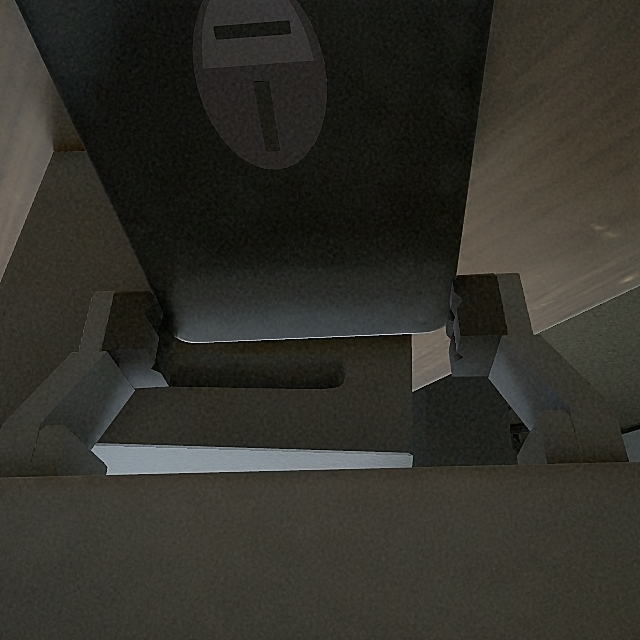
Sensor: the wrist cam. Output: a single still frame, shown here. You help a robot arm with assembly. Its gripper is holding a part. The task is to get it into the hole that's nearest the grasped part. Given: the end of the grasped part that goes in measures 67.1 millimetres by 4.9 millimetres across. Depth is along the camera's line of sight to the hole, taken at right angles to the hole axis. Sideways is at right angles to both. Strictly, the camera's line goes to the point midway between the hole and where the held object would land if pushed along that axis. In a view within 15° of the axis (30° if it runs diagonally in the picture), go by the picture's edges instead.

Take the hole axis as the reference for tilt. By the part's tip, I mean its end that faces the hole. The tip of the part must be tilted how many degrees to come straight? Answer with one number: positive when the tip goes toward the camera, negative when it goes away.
-5°

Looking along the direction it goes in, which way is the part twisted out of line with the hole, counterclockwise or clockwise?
It's twisted 4° counterclockwise out of line.

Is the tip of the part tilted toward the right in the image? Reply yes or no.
no

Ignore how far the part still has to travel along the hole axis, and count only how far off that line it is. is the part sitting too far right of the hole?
yes

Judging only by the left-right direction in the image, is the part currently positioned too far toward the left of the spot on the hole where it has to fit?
No
